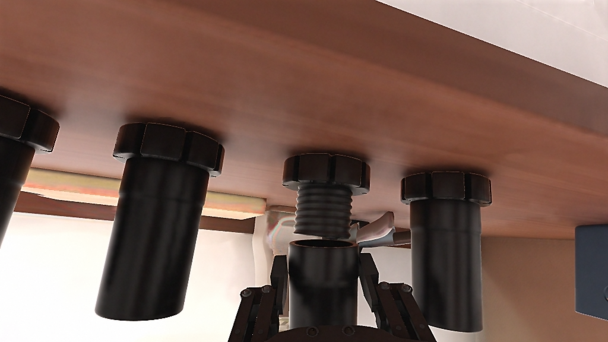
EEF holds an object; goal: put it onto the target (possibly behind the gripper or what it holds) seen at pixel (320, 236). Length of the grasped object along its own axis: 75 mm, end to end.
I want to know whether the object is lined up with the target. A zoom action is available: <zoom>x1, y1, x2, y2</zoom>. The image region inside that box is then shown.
<zoom>270, 212, 400, 342</zoom>
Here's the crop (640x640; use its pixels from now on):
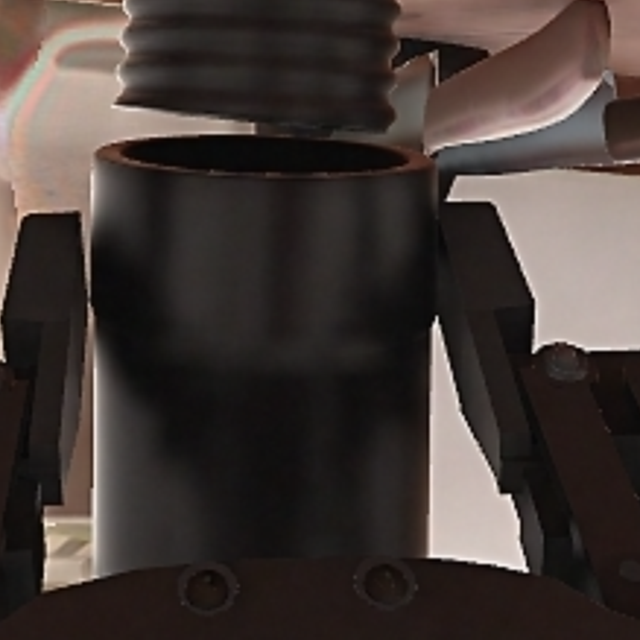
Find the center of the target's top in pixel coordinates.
[249, 121]
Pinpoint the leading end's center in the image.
[263, 153]
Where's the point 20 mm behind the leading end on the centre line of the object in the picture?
[261, 317]
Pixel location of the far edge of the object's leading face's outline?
[262, 134]
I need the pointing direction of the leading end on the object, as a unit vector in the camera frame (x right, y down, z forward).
[0.02, -0.99, 0.12]
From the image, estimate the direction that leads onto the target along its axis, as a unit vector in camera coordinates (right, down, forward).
[0.09, -0.97, 0.23]
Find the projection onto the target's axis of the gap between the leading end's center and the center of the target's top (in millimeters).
3.8
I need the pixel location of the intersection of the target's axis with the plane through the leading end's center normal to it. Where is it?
[247, 151]
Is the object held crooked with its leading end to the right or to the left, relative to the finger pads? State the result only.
Right
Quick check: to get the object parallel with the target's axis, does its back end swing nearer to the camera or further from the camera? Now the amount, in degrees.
7° nearer
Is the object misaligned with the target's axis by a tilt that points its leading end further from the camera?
No
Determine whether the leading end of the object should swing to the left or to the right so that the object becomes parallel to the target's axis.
Right
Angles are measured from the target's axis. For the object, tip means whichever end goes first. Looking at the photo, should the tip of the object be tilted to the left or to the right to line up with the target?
To the right.
